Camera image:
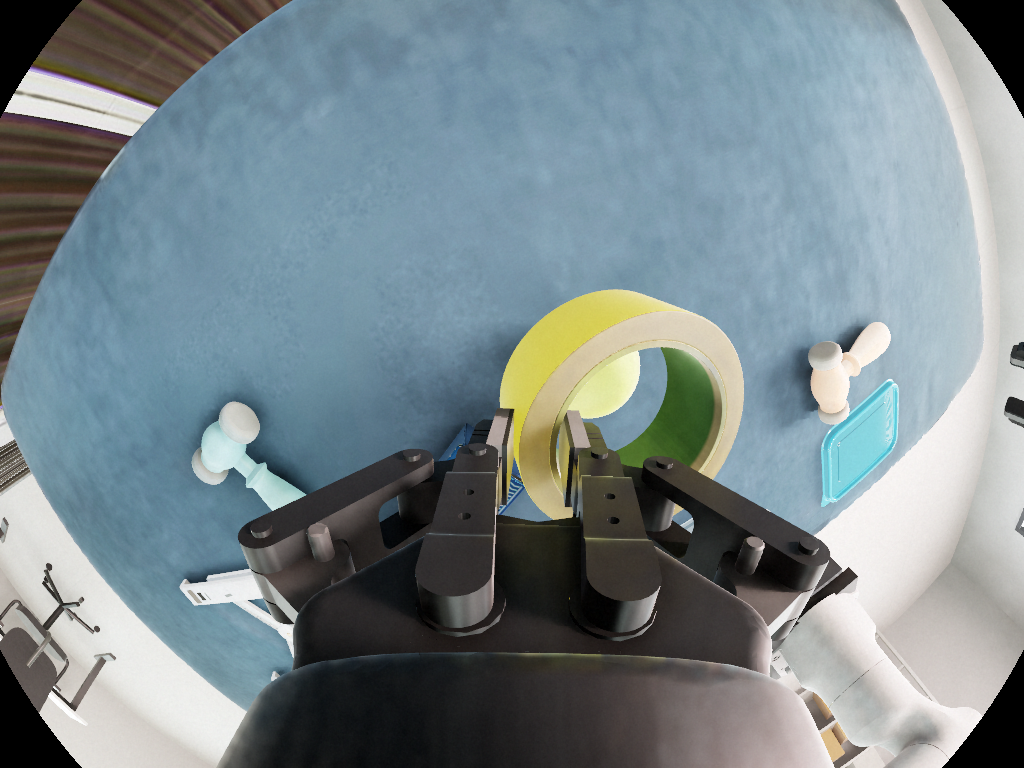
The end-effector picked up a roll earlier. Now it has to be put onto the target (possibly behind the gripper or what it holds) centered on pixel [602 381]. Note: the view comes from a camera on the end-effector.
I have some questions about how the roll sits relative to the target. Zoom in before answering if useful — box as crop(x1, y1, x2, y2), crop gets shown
crop(430, 260, 720, 550)
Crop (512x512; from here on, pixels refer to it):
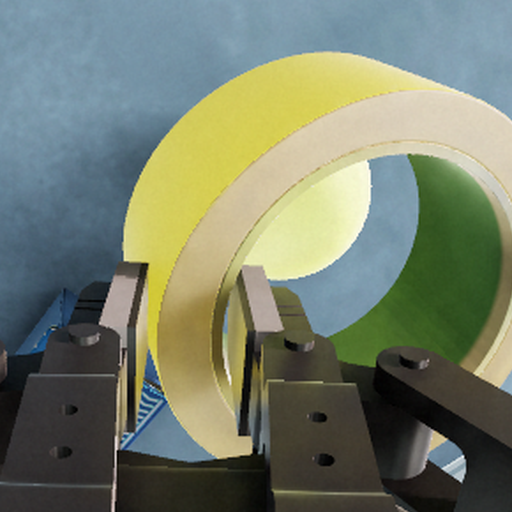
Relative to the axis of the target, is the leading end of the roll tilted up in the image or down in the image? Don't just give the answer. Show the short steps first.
Leading end at (304, 231)
30 mm back along its center line: (348, 276)
If it were straight, that would be at (339, 270)
The difference has a component of 7.6 px down in the image
At about 3.76 px/mm, that's 7.6 / 3.76 = 2.0 mm
Its back end leans asin(2.0 / 30) = 4° that way, so its leading end points up in the image
=> up
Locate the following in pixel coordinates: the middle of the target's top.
(305, 214)
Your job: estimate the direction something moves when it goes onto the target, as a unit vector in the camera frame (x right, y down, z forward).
[-0.08, -0.30, 0.95]
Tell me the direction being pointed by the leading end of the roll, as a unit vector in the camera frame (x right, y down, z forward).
[-0.17, -0.36, 0.92]
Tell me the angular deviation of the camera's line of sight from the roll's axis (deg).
32°
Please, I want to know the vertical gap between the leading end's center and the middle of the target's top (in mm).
17.1 mm
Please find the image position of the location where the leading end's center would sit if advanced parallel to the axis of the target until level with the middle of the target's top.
(289, 213)
